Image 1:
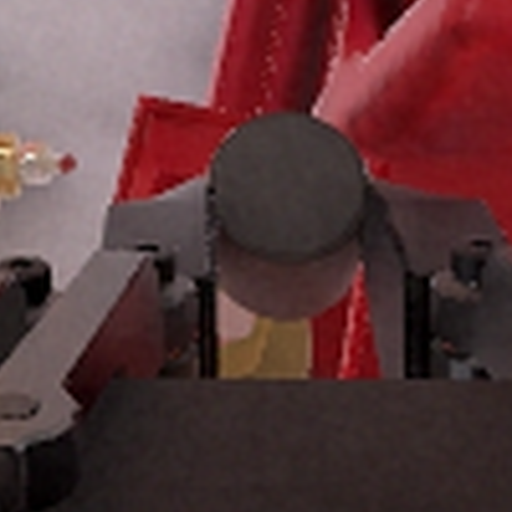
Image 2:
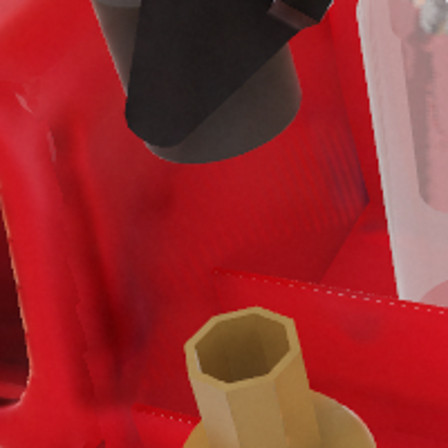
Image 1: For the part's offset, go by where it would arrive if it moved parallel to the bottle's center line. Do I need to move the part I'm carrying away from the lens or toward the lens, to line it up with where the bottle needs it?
I need to move it away from the lens.
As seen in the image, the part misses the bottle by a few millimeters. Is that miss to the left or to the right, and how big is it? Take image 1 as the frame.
To the right, 9.9 mm
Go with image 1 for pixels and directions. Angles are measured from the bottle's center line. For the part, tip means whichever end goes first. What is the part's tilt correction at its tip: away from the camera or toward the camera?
The tip needs 4° away from the camera.
